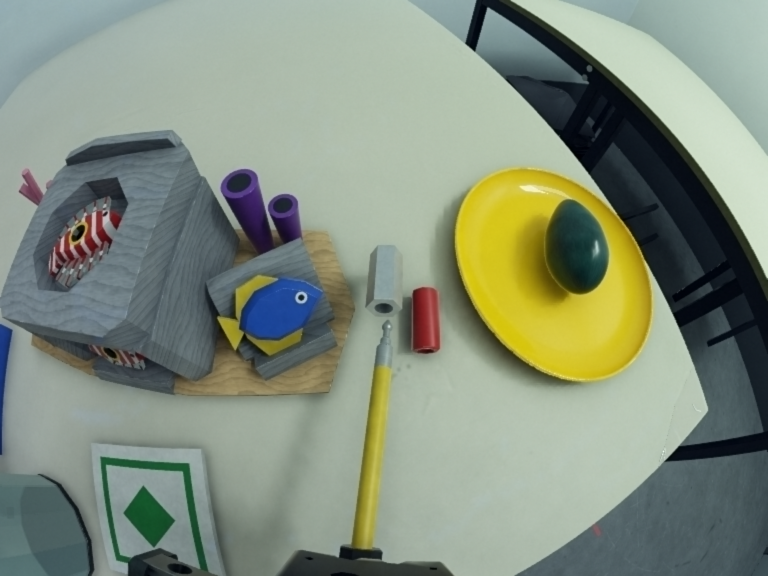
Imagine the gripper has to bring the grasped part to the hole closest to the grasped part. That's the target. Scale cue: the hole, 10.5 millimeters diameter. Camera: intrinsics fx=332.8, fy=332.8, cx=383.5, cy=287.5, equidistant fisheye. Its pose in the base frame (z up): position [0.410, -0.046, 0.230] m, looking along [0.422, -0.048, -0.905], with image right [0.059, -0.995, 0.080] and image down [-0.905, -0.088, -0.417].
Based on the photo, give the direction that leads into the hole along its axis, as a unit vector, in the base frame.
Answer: [0.98, 0.00, -0.21]
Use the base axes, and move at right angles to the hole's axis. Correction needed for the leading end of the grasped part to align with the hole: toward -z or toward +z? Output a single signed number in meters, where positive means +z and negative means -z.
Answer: +0.002
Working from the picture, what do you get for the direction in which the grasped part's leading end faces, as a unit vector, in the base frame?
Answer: [0.97, -0.06, -0.22]
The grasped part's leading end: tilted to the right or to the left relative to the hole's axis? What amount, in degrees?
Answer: right, 3.4 degrees
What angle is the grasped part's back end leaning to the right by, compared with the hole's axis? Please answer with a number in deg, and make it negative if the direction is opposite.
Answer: -3.4
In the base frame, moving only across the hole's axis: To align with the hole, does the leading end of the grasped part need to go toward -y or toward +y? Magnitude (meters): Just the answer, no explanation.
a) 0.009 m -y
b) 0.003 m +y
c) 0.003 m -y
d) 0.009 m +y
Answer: b
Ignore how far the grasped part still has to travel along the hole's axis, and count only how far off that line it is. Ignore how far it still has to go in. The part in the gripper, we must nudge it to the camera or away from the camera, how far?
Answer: To the camera, 3 mm.
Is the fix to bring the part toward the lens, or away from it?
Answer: Toward the lens, 3 mm.
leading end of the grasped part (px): (388,320)
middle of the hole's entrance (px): (383,308)
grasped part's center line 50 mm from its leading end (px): (378,405)
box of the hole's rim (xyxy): [374, 303, 393, 313]
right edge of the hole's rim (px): (393,308)
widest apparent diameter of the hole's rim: 19 px
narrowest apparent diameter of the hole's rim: 10 px
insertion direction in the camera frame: [0.04, -0.80, 0.60]
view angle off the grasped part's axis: 57.6 degrees
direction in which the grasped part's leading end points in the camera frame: [0.10, -0.78, 0.61]
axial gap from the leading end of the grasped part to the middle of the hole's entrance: 0.006 m
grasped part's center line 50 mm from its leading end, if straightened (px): (384,406)
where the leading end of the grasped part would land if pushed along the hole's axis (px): (388,311)
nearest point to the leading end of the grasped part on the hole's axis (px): (383,317)
